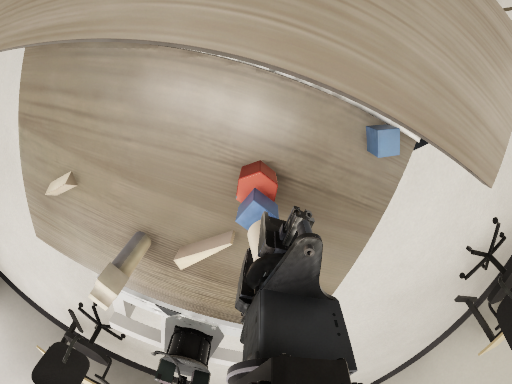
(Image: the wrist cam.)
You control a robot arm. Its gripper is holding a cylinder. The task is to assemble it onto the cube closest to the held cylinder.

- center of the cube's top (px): [257, 221]
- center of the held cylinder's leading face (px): [265, 233]
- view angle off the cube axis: 32°
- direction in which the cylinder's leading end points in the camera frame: [-0.19, -0.48, 0.86]
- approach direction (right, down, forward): [0.03, -0.41, 0.91]
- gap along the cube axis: 24.4 mm
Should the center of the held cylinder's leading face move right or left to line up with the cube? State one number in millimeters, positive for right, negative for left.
-7.3
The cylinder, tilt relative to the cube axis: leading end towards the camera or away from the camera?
towards
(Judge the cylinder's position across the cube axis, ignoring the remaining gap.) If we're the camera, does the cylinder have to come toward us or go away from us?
away from us
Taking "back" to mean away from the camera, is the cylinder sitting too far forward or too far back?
too far forward
